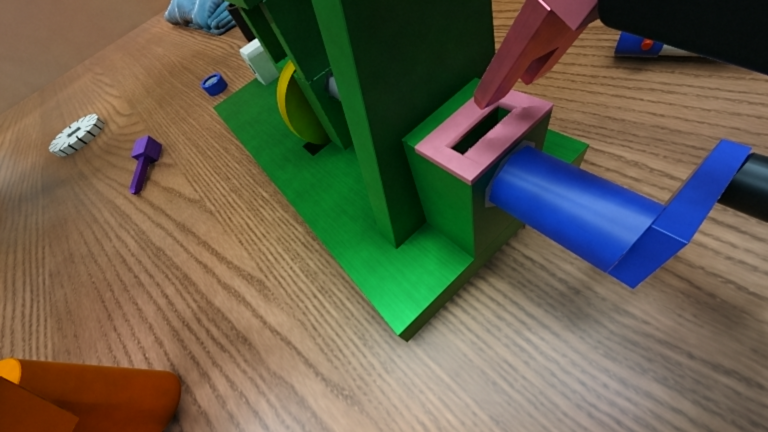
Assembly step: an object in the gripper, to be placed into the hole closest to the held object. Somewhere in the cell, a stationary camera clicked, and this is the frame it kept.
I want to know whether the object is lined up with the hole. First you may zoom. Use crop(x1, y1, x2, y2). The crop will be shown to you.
crop(360, 0, 570, 210)
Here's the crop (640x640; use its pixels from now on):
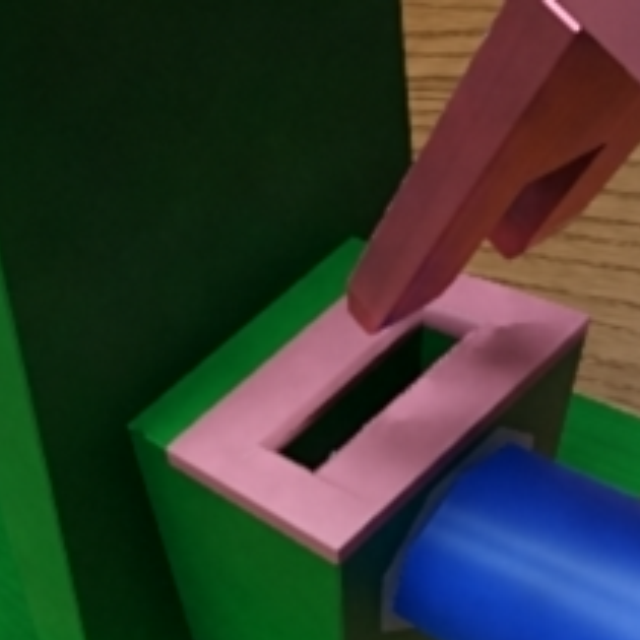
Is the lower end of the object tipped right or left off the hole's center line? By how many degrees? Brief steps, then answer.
Lower end at [446, 276]
10 mm back along its center line: [526, 163]
If it were straight, that would be at [457, 143]
The difference has a component of 71.0 px right
At about 17.07 px/mm, that's 71.0 / 17.07 = 4.2 mm
Its top leans asin(4.2 / 10) = 25° that way, so its lower end points left
Answer: 25° left
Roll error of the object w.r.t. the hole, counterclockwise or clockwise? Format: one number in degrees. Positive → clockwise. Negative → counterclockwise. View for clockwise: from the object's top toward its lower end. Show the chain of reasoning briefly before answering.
Across its lower end, its midline runs from [430, 258] to [462, 294]
Matched to the hole, that would run from [428, 260] to [464, 292]
So it's rolled about 7° clockwise
Answer: 7
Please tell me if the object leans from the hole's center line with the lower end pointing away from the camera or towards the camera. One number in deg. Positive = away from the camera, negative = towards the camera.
11
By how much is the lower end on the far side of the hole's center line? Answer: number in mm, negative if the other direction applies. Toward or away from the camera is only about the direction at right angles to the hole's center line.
-0.8
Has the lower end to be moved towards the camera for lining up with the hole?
No
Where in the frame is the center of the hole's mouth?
[371, 383]
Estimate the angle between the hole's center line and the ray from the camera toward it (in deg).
49
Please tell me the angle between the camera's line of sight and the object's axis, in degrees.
50
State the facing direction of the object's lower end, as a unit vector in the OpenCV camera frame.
[-0.10, 0.31, 0.95]
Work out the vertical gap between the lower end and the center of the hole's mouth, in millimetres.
10.6
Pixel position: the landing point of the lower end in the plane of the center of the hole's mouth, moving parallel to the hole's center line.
[437, 385]
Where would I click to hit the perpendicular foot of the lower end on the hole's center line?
[371, 278]
